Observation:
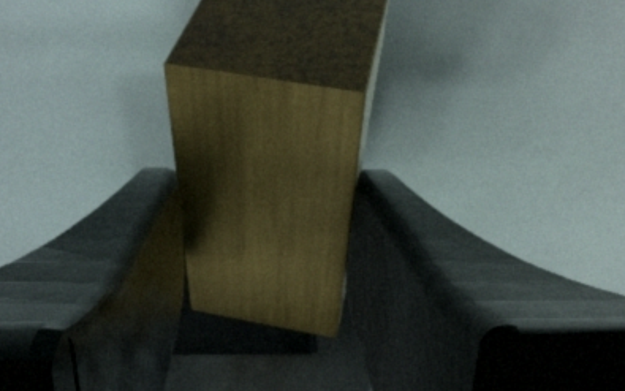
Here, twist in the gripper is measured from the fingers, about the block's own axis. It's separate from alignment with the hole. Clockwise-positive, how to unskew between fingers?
-14°
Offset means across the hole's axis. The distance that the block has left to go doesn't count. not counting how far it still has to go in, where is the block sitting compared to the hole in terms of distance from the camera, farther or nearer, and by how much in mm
farther, 2 mm
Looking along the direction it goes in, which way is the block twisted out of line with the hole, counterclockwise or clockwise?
It's twisted 14° clockwise out of line.
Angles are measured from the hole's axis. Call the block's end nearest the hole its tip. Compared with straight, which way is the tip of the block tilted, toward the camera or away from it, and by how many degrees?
Toward the camera, 6°
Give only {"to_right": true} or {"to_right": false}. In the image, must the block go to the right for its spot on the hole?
{"to_right": false}
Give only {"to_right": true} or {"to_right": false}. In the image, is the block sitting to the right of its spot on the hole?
{"to_right": true}
